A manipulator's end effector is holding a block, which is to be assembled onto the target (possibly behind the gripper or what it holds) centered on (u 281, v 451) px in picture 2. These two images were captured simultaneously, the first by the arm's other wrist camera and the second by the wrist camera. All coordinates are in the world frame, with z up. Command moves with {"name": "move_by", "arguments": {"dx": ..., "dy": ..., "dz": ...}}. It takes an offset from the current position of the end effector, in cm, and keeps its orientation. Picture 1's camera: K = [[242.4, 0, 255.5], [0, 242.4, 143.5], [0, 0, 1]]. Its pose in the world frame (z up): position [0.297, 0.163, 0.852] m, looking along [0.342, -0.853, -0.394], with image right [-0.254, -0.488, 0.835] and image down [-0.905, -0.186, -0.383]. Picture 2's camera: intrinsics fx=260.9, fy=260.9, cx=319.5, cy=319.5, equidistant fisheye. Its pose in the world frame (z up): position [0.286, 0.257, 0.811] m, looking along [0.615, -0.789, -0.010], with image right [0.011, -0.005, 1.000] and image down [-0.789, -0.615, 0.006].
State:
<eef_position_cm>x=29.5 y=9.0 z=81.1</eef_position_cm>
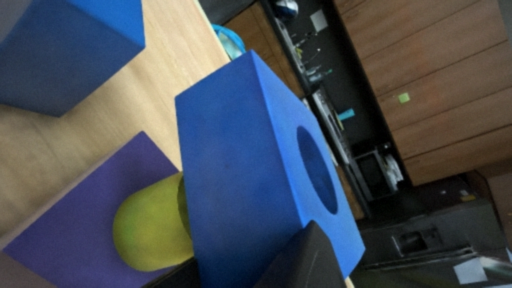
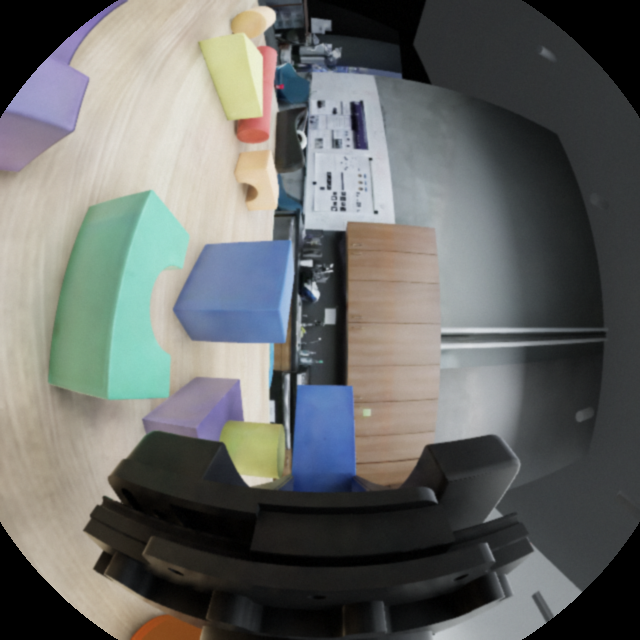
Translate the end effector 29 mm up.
{"name": "move_by", "arguments": {"dx": 0.0, "dy": 0.0, "dz": 2.9}}
